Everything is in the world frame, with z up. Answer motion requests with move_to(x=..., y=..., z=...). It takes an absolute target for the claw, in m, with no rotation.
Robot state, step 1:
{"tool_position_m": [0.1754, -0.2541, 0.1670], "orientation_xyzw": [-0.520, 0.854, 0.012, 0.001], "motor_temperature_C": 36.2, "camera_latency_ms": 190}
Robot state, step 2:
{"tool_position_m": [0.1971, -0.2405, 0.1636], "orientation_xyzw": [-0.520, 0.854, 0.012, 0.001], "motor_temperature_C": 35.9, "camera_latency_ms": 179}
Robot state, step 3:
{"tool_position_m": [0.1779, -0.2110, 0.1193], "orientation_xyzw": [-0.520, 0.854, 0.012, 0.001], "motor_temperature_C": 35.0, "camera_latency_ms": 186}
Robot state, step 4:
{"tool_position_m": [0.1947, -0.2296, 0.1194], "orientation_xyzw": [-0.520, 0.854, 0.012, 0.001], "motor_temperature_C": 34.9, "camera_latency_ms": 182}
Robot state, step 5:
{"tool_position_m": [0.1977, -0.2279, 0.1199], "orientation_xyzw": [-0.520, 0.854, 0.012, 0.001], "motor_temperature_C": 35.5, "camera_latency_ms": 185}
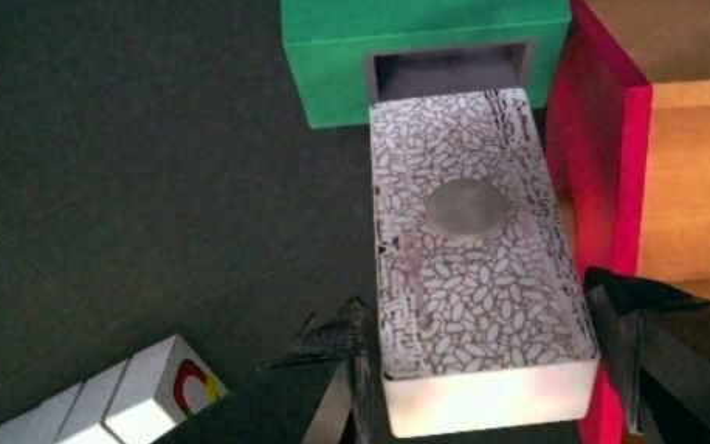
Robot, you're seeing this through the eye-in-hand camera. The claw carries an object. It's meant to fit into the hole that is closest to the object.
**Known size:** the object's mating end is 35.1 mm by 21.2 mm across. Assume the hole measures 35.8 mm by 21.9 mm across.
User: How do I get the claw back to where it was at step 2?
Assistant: move_to(x=0.1971, y=-0.2405, z=0.1636)
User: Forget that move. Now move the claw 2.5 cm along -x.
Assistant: move_to(x=0.1727, y=-0.2279, z=0.1199)
